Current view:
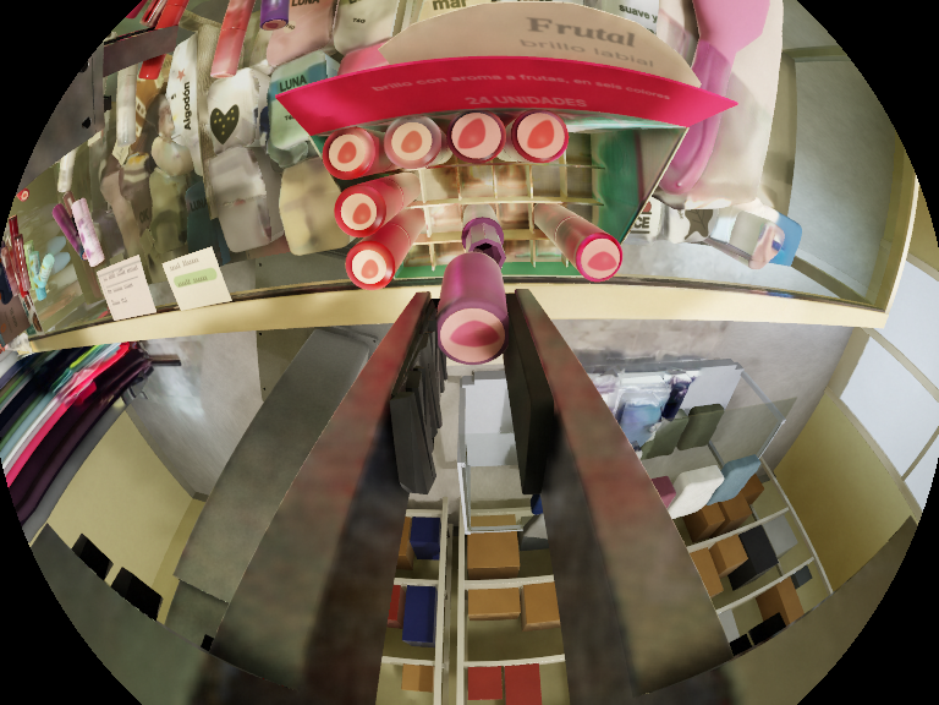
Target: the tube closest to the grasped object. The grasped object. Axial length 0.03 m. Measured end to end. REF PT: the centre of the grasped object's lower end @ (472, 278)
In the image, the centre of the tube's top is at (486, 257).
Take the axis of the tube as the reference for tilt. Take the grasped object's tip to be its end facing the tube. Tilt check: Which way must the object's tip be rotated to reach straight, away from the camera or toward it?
The tip must be rotated 3.7° away from the camera.

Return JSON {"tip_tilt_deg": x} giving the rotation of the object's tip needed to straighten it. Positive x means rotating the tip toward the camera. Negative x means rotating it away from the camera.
{"tip_tilt_deg": -3.7}

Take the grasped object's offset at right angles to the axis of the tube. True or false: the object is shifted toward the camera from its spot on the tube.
False

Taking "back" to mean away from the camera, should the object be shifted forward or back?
forward
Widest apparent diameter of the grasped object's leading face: 58 px
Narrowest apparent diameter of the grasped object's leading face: 53 px
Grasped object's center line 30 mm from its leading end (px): (472, 336)
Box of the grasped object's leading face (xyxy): [443, 251, 502, 304]
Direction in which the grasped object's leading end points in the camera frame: [0.01, -0.60, 0.80]
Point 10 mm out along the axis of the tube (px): (487, 267)
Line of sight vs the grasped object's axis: 24.1°
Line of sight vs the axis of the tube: 16.9°
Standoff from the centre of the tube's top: 11.8 mm
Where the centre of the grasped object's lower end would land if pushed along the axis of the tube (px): (472, 265)
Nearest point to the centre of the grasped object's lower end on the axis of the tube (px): (487, 269)
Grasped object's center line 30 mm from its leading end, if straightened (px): (474, 328)
